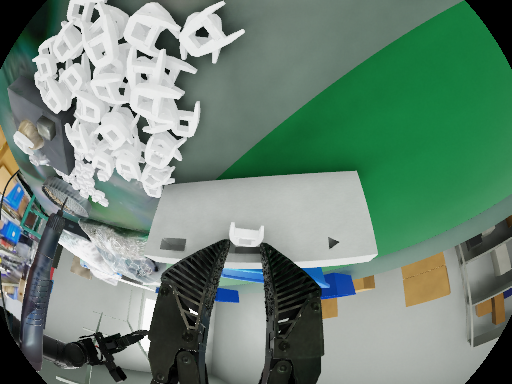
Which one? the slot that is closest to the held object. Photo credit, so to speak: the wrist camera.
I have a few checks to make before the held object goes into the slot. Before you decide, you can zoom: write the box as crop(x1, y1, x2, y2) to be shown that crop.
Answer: crop(210, 180, 310, 280)
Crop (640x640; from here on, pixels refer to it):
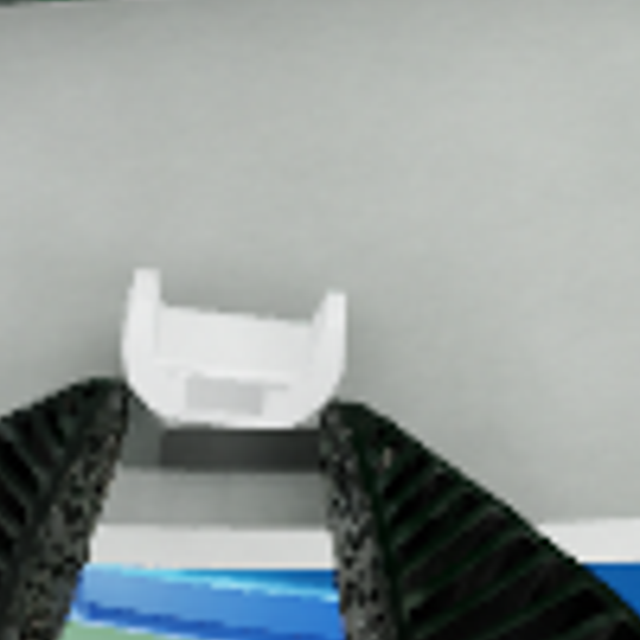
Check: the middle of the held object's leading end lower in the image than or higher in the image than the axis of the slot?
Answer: Higher
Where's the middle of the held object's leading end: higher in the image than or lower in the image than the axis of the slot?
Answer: Higher
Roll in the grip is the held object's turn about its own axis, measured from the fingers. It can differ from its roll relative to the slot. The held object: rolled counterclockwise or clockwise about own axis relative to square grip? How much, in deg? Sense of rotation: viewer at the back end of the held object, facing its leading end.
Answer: 1° clockwise
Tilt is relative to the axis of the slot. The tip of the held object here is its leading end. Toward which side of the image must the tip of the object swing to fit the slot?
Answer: Right
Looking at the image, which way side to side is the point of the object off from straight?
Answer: Left
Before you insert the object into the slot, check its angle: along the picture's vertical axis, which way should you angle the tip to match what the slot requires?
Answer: Down
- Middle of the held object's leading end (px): (224, 399)
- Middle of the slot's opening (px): (226, 425)
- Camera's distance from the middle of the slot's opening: 15.5 cm
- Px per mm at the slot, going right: 8.0
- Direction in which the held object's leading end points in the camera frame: [-0.10, 0.53, 0.84]
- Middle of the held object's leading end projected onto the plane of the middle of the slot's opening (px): (232, 411)
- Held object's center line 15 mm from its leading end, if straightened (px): (193, 352)
